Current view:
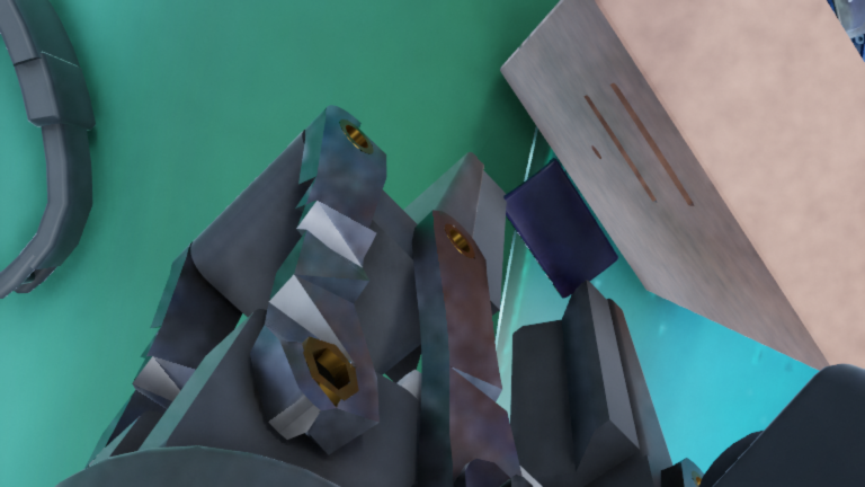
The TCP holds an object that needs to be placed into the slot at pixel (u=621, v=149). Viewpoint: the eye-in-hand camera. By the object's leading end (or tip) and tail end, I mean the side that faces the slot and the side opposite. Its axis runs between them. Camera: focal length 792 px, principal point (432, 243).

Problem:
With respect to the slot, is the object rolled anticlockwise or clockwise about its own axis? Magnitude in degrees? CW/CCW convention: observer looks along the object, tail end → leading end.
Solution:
15 degrees clockwise

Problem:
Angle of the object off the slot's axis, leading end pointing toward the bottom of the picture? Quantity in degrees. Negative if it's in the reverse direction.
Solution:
-2

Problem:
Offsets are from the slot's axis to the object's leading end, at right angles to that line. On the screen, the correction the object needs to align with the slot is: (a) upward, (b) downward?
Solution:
(a) upward

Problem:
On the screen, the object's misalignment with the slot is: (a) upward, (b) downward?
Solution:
(b) downward

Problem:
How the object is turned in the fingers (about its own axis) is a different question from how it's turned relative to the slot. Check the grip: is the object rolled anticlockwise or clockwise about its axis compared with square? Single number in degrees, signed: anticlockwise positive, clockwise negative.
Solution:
-8

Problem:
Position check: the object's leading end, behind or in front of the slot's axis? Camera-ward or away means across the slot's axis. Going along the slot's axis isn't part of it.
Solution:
In front

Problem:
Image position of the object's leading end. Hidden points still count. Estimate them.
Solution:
(588, 209)

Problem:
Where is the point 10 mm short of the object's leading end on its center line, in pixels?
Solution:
(550, 237)

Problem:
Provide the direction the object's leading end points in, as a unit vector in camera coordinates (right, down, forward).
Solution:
[0.81, -0.59, -0.01]

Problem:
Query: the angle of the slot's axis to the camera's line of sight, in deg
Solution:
76

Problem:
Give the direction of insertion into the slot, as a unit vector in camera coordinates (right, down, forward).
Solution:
[0.82, -0.57, -0.02]

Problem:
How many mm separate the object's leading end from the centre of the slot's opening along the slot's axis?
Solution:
15.2 mm

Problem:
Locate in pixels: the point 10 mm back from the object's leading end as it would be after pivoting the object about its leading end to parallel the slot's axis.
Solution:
(549, 236)

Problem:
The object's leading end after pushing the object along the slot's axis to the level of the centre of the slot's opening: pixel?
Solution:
(646, 169)

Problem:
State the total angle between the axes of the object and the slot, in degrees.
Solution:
2
